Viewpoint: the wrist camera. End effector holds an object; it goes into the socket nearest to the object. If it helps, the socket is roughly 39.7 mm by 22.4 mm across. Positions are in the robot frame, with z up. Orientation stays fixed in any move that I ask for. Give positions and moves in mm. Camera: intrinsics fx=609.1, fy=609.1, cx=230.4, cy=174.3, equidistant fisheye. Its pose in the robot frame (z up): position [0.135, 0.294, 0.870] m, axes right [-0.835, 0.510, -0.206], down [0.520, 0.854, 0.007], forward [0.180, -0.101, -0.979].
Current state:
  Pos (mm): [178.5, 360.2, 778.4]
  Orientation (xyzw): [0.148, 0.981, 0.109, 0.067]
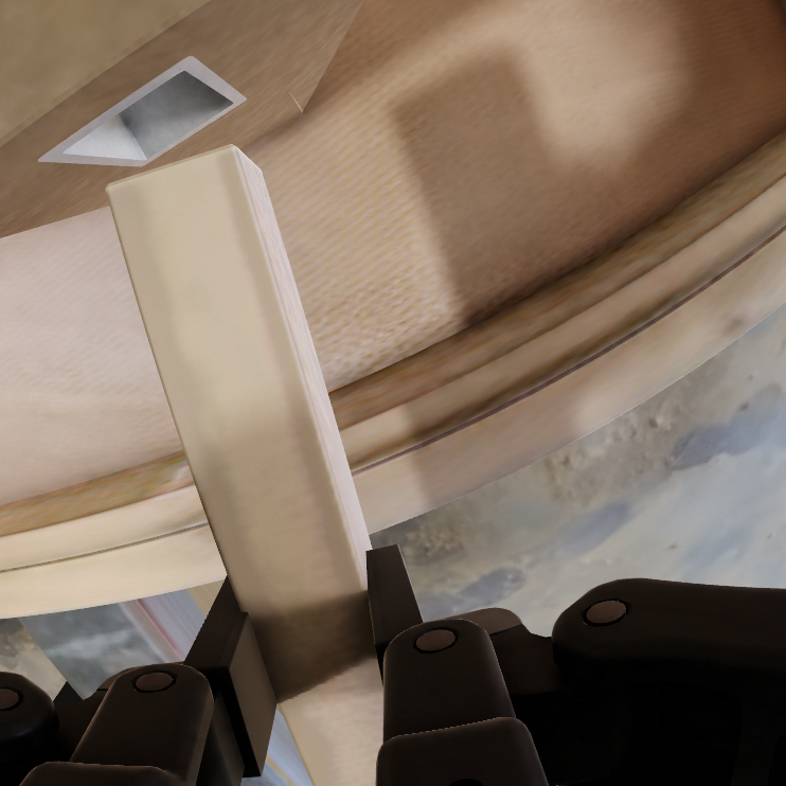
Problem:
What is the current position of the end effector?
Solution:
[178.5, 360.2, 778.4]

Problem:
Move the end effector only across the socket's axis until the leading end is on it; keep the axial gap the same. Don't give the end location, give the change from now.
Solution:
[1.3, 0.0, -3.2]
